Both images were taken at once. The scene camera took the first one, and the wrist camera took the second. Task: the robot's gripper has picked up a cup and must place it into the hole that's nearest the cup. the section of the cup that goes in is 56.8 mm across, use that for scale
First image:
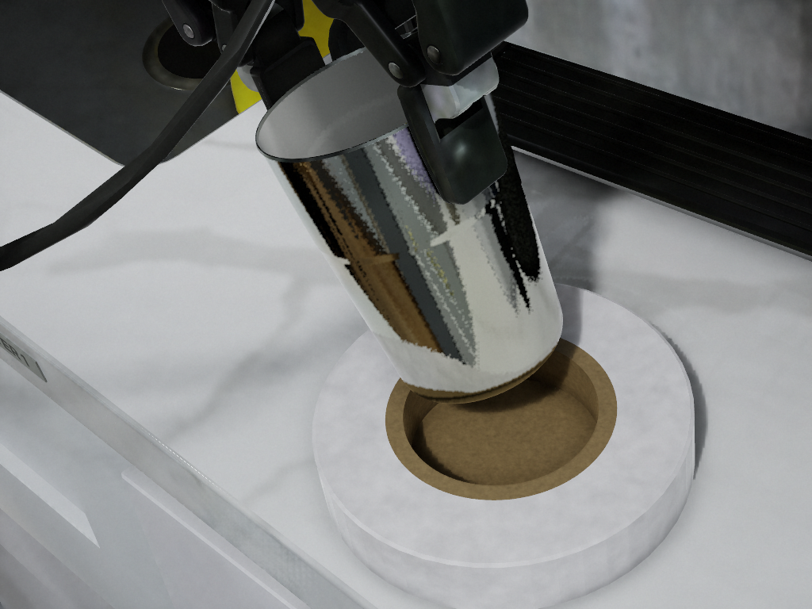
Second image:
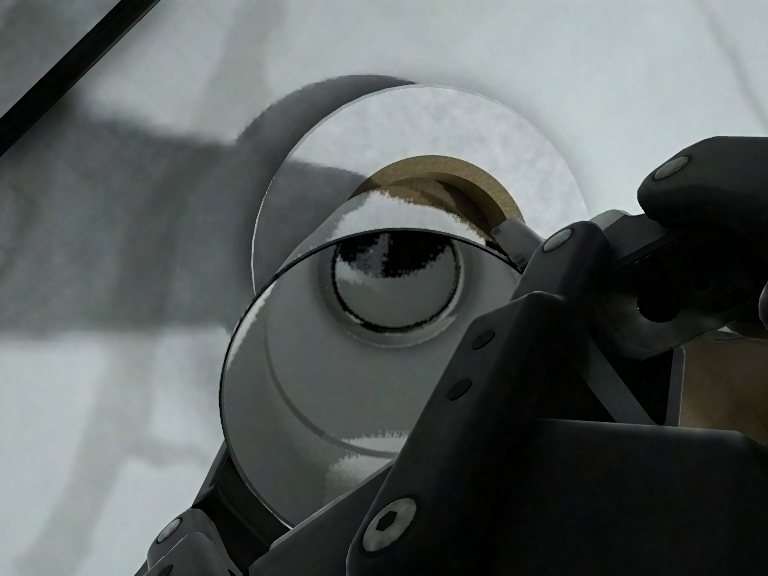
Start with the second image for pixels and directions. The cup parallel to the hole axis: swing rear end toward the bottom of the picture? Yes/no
No
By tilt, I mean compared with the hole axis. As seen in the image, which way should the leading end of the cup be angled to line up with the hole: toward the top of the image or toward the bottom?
bottom
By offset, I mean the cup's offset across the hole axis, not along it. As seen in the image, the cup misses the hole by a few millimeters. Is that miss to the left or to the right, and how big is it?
To the left, 15 mm
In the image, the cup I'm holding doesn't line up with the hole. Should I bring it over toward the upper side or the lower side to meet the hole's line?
upper
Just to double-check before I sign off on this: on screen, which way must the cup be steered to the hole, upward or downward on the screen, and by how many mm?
Upward, 1 mm
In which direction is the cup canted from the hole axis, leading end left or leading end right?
Right
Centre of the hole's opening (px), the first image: [500, 409]
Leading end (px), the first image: [487, 356]
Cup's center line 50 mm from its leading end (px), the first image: [426, 230]
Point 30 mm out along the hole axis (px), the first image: [490, 342]
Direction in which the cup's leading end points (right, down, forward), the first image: [0.39, 0.77, 0.50]
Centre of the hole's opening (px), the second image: [432, 263]
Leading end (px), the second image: [395, 267]
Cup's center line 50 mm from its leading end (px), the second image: [398, 322]
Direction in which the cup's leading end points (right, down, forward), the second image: [0.00, -0.30, 0.95]
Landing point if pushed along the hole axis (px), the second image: [389, 266]
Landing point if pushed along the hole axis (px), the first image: [490, 375]
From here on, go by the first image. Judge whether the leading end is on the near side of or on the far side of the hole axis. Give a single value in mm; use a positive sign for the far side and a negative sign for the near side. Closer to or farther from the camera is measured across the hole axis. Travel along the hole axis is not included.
15
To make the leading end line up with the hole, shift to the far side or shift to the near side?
Near side
